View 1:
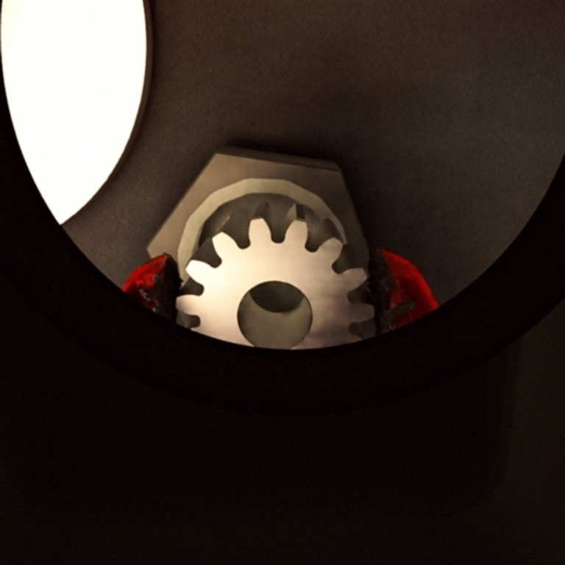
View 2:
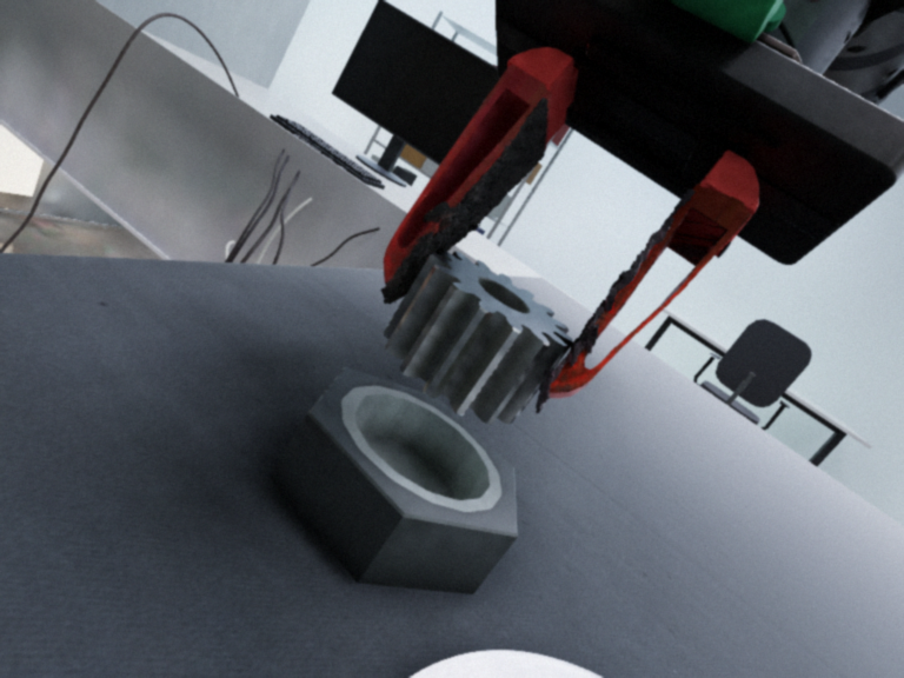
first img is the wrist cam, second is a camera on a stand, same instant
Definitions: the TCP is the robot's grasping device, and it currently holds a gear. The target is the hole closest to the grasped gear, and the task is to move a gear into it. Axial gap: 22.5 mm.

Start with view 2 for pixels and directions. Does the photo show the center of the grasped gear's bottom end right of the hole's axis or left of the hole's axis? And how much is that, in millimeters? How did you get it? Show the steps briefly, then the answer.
Leading end at x=452, y=371, hole at x=424, y=443
Gap along the axis ≈ 22.5 mm
Pushed straight in, it lands at x=410, y=435
Its miss has a component of 15.6 px left
Scale that way ≈ 3.59 px/mm
Offset = 15.6 / 3.59 = 4.3 mm
Answer: 4.3 mm left
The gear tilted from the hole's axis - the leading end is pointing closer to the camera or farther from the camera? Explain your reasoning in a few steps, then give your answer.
Leading end at x=452, y=371
20 mm back along its center line: x=492, y=311
If it were straight, that would be at x=493, y=310
The difference has a component of 1.1 px closer to the camera
At about 0.79 px/mm, that's 1.1 / 0.79 = 1.4 mm
Its tail end leans asin(1.4 / 20) = 4° that way, so its leading end points farther from the camera
Answer: farther
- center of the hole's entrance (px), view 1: x=264, y=264
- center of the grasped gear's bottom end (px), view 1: x=277, y=284
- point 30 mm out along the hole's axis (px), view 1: x=261, y=301
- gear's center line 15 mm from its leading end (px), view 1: x=276, y=302
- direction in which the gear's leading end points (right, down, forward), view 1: [0.01, -0.27, 0.96]
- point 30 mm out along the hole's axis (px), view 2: x=481, y=357
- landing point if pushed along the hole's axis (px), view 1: x=277, y=259
